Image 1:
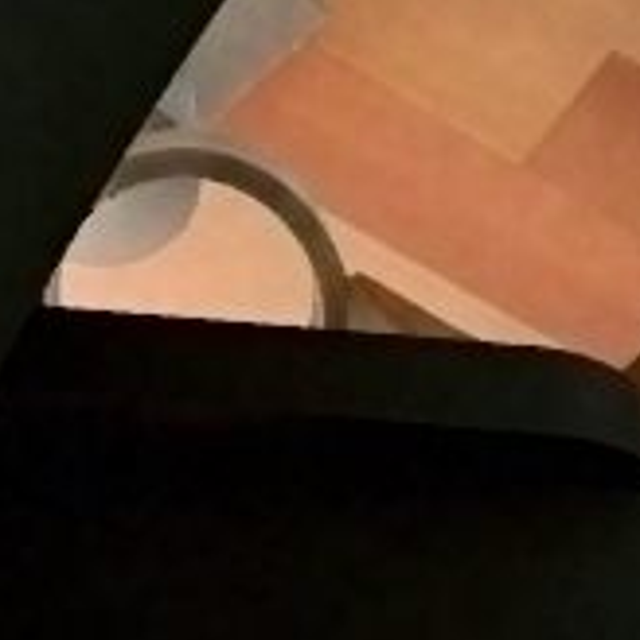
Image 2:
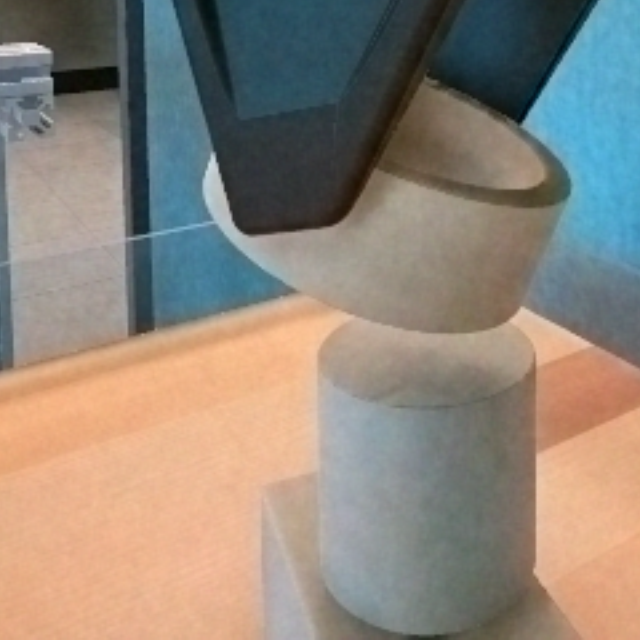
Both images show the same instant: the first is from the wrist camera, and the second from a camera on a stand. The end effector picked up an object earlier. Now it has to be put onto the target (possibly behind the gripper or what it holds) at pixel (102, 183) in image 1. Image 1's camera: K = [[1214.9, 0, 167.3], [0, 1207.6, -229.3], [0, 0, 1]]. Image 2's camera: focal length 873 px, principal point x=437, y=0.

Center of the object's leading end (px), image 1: x=186, y=286
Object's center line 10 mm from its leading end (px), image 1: x=184, y=309
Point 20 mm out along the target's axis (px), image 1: x=98, y=272
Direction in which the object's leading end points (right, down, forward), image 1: [0.03, 0.14, 0.99]
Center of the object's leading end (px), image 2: x=367, y=229
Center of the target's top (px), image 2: x=426, y=348
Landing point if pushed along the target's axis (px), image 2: x=369, y=385
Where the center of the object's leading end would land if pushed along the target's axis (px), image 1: x=180, y=199
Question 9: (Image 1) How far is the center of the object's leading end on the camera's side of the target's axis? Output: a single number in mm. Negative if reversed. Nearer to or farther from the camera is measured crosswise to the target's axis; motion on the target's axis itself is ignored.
-2.8
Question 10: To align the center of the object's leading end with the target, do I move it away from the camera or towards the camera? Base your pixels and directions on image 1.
Towards
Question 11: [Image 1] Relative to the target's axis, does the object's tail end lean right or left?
Left
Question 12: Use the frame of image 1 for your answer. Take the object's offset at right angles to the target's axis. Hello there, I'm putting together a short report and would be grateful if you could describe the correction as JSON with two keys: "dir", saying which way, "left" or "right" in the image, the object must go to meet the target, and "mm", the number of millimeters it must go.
{"dir": "left", "mm": 11.3}
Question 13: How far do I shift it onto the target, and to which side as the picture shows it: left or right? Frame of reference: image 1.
11.3 mm to the left
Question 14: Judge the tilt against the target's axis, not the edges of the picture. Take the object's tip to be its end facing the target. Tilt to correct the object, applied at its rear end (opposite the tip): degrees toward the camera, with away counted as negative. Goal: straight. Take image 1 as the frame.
-22°
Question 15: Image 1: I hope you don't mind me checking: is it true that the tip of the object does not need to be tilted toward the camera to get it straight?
No
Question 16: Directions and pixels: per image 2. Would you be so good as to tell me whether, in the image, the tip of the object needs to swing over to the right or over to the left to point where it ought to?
It needs to swing 22° over to the right.
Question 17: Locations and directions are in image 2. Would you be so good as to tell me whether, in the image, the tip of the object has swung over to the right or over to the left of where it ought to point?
It has swung 22° over to the left.
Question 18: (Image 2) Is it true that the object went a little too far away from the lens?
No
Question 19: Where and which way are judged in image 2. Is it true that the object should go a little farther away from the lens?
Yes
